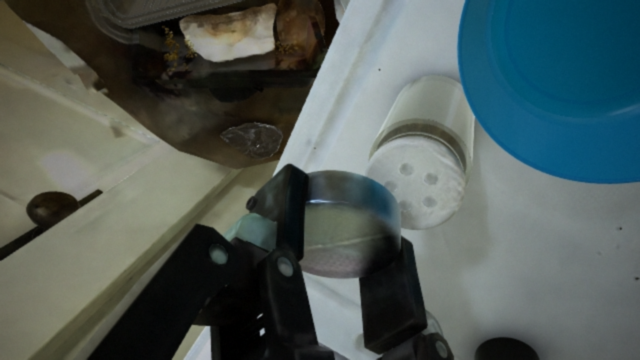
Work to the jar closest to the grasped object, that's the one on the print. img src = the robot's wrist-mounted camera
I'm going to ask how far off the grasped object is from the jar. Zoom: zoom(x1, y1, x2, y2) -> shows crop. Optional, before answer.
zoom(160, 10, 510, 360)
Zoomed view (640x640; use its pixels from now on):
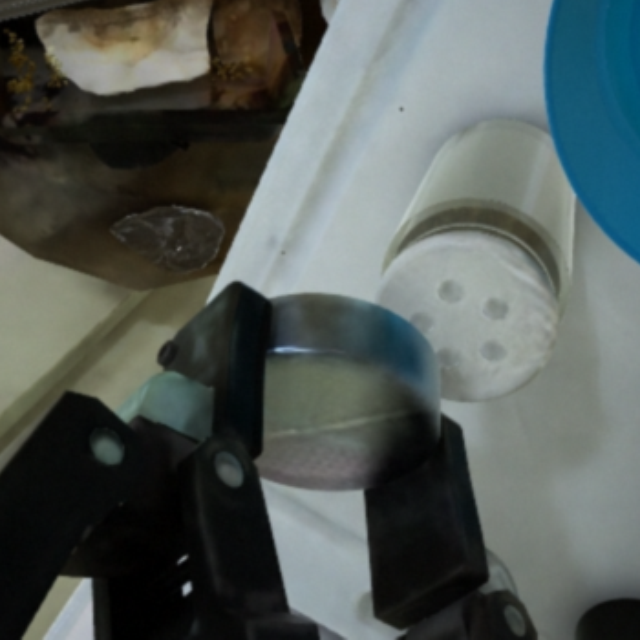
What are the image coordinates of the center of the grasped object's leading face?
(323, 369)
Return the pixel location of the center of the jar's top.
(461, 326)
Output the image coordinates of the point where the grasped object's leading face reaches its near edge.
(357, 296)
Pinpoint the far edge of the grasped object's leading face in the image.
(295, 430)
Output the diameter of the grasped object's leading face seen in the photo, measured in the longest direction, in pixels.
232 px
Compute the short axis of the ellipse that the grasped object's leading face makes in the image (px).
143 px
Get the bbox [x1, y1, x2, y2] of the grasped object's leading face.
[210, 290, 440, 434]
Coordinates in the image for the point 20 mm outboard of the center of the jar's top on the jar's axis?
(447, 374)
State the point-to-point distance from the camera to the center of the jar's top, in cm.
18.3 cm
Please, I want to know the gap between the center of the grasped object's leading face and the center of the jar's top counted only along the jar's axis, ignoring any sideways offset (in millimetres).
23.5 mm
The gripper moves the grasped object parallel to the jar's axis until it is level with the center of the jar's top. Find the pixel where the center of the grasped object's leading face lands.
(352, 315)
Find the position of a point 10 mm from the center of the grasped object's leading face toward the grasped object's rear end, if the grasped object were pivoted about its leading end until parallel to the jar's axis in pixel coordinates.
(309, 397)
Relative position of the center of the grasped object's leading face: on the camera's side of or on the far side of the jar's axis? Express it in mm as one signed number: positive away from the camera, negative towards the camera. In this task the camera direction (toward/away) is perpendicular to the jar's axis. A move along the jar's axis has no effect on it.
7.4
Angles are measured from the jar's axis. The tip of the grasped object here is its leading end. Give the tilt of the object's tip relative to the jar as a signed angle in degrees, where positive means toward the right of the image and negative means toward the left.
-15°
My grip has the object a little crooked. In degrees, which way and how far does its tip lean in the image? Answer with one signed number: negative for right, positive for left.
15°
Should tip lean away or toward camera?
away
